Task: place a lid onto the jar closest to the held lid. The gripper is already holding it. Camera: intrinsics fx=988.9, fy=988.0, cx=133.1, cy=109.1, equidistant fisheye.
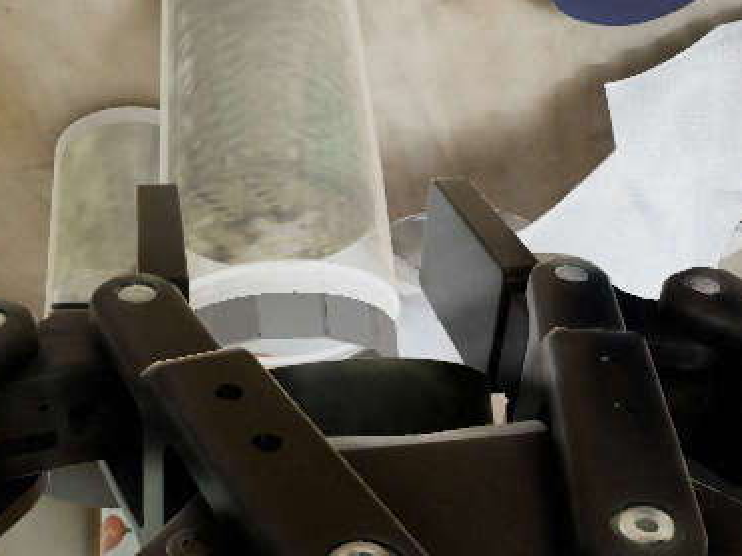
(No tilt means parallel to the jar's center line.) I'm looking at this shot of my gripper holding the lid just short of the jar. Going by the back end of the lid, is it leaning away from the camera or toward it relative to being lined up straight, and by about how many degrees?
Away from the camera, 5°
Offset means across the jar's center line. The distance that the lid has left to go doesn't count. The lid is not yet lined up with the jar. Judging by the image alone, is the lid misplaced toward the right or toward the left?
Toward the right
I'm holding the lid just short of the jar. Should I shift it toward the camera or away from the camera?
I should shift it away from the camera.
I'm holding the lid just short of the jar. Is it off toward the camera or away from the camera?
It's off toward the camera.
